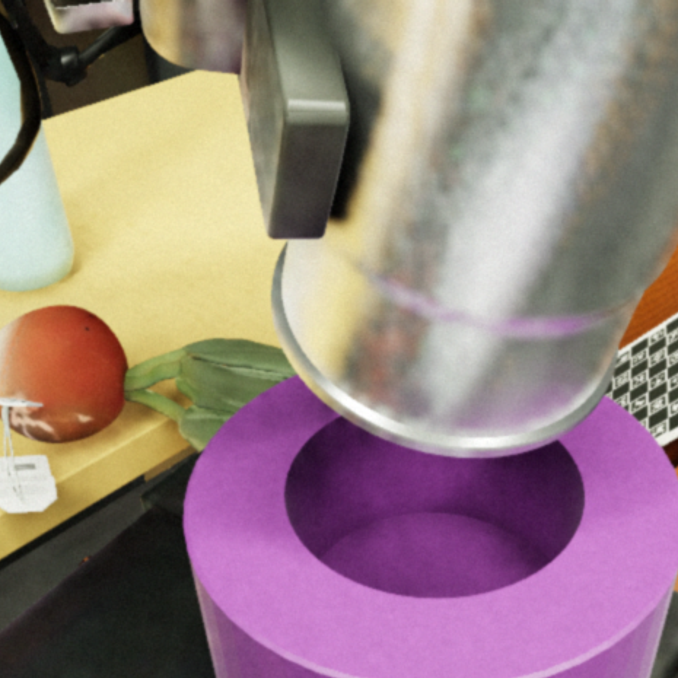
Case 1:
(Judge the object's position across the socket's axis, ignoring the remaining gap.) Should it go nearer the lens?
No
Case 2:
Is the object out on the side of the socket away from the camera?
No
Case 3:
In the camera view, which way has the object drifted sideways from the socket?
To the right
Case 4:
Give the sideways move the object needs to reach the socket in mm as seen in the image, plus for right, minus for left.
-2 mm
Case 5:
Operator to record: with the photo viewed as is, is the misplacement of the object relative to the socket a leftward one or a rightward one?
Rightward
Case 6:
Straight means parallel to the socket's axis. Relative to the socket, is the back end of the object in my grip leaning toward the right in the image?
Yes
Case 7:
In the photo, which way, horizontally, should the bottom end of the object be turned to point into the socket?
Right
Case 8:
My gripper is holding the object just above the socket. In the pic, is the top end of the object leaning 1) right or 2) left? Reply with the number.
1
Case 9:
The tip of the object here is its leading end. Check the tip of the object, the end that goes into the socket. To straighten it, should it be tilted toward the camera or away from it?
Toward the camera
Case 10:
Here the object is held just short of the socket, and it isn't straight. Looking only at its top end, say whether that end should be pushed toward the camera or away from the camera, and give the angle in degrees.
Away from the camera, 14°
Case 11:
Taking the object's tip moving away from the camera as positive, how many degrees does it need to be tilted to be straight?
-14°
